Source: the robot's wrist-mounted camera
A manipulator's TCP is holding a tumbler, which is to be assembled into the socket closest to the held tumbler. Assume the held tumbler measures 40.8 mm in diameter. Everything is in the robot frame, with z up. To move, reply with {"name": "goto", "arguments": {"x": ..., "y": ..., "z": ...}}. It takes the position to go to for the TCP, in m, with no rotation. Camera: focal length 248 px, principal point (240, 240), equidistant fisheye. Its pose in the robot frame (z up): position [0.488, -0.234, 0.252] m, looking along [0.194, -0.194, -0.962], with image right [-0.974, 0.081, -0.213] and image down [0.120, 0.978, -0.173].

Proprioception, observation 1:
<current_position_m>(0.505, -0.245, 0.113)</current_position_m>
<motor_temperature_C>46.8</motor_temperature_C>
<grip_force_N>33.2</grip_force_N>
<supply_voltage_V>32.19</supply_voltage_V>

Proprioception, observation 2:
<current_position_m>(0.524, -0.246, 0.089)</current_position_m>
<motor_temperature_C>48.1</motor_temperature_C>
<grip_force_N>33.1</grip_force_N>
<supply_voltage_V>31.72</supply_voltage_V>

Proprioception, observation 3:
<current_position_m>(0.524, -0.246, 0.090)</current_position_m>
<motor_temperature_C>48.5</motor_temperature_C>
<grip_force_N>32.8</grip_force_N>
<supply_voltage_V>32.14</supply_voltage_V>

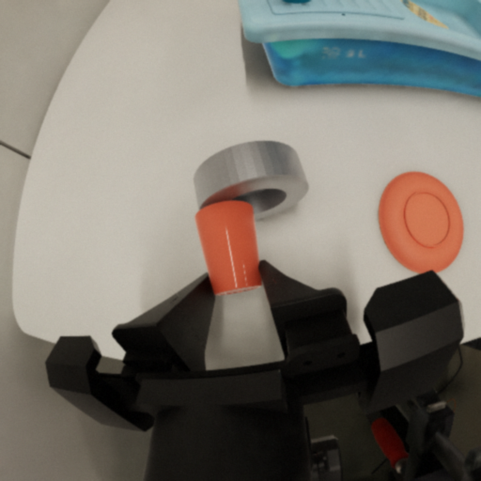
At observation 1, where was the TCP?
(0.505, -0.245, 0.113)
